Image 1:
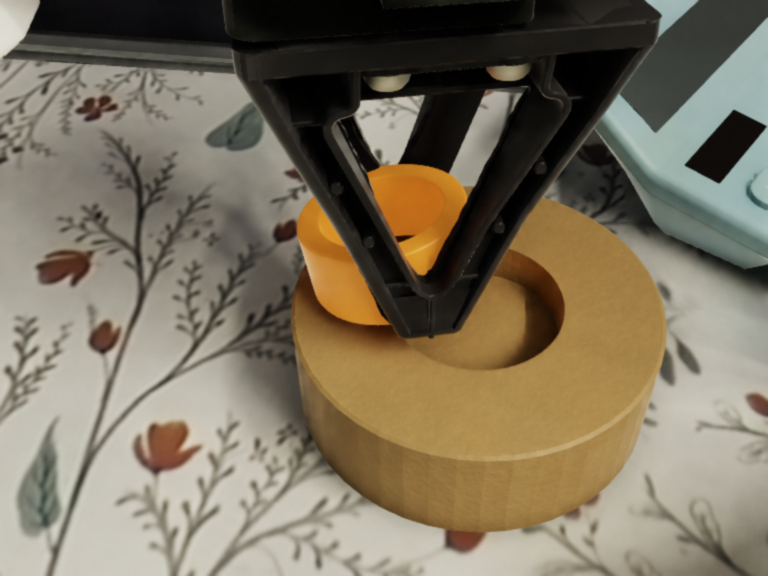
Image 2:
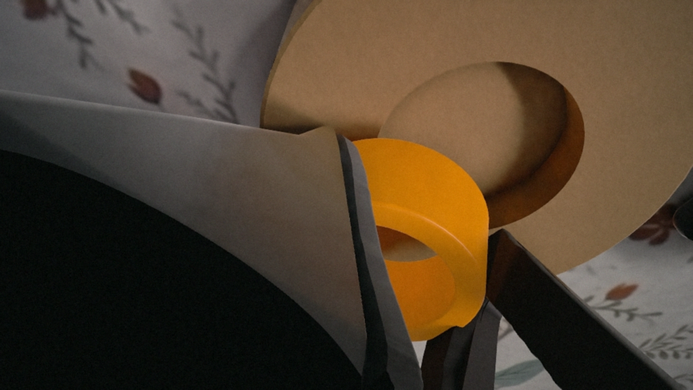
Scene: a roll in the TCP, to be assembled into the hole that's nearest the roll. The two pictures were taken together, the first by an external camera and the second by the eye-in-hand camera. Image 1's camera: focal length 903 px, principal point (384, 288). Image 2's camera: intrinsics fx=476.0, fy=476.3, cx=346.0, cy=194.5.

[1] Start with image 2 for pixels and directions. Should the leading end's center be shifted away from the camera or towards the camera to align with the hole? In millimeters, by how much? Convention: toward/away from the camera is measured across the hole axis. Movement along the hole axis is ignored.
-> Towards, 7 mm
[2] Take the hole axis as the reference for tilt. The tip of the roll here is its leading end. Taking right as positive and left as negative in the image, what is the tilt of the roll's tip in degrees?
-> 12°
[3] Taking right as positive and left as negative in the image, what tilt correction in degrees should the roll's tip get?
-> -12°
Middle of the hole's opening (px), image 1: (476, 302)
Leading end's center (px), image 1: (394, 271)
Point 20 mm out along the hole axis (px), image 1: (481, 239)
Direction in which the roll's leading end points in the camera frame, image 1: [0.19, 0.77, 0.60]
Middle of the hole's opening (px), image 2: (476, 158)
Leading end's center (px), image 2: (391, 214)
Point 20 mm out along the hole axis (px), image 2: (497, 227)
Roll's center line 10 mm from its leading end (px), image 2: (382, 250)
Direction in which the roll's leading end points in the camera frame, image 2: [0.25, -0.65, 0.72]
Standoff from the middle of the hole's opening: 5 mm
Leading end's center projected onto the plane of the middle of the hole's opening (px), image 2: (390, 197)
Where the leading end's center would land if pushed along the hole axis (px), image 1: (395, 287)
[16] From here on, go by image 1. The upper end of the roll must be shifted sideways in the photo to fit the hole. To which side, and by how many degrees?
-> Right, 10°
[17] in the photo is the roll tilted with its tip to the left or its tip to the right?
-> right
